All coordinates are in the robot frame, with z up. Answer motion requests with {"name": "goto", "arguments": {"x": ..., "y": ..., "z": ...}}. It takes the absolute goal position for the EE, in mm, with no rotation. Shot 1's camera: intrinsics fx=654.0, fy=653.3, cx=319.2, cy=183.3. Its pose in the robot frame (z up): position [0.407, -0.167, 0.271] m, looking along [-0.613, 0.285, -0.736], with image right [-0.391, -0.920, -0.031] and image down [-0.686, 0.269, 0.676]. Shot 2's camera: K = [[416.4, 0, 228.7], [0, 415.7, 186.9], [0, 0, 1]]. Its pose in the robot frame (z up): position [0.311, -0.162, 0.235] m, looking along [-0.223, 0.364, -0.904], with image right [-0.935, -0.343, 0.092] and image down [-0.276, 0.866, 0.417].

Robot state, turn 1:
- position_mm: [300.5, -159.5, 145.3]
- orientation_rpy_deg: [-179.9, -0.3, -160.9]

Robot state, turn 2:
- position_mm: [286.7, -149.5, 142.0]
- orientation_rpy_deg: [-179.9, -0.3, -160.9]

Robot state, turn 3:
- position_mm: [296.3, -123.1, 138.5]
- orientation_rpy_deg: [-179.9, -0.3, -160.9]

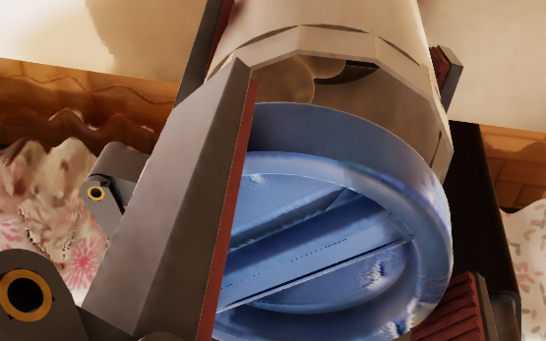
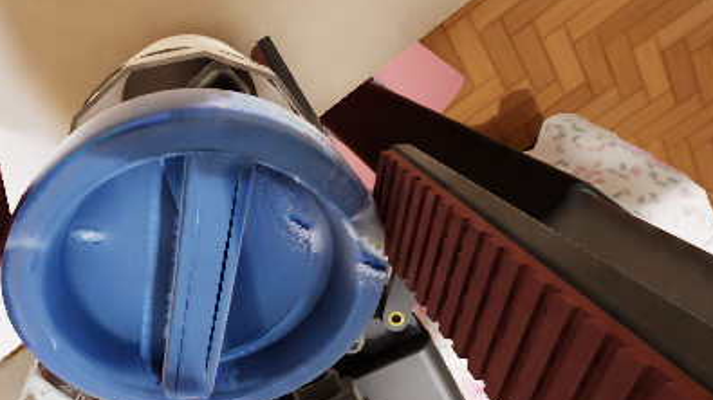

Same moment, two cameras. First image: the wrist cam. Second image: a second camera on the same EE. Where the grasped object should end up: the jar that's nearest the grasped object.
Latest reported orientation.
[-179.9, -0.3, -160.9]

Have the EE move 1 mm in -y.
{"name": "goto", "arguments": {"x": 296.3, "y": -124.1, "z": 138.5}}
